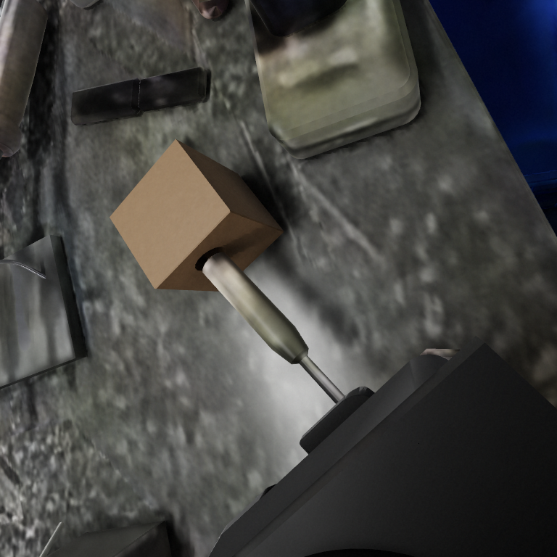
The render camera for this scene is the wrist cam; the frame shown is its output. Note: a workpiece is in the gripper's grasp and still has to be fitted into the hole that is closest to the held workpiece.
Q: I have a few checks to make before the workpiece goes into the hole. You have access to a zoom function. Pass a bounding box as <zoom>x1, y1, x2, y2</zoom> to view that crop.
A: <zoom>160, 240, 300, 380</zoom>
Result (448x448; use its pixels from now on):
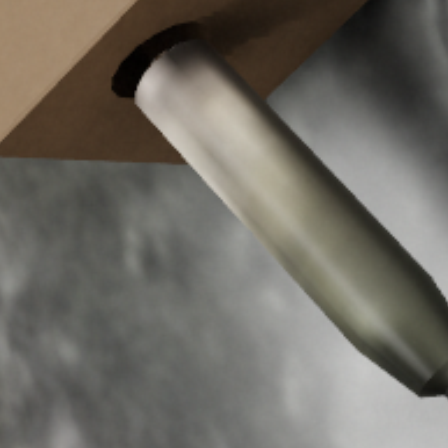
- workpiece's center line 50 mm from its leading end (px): (393, 312)
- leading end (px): (166, 66)
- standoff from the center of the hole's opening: 1.2 mm
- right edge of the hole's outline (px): (209, 27)
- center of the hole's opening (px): (161, 60)
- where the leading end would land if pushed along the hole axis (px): (162, 60)
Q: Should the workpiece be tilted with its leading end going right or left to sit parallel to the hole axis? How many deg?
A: right, 6.6 degrees
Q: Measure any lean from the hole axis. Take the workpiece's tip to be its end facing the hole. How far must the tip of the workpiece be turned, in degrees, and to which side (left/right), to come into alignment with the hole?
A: 6.6 degrees, right
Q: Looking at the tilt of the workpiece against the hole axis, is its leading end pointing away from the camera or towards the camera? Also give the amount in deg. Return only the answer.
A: away, 3.4 degrees
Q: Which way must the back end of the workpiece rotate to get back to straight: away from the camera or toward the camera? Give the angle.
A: Away from the camera, 3.4°
